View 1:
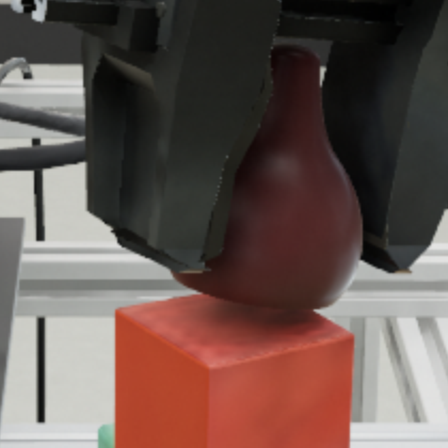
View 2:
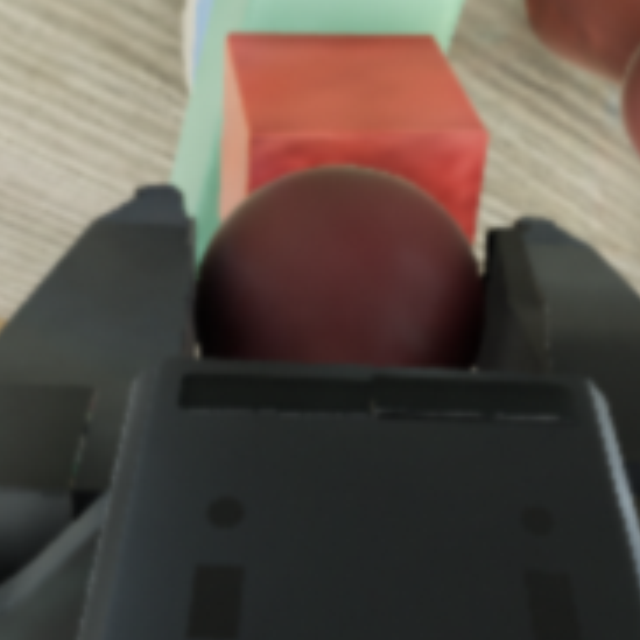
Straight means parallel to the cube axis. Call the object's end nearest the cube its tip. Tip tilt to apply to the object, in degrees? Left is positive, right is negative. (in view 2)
+10°

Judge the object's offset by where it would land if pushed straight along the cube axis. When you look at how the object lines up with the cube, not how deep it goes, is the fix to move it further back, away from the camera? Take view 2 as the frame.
Yes

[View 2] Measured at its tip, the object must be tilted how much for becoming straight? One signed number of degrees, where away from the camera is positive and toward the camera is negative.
-2°

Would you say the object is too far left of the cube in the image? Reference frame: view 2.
Yes
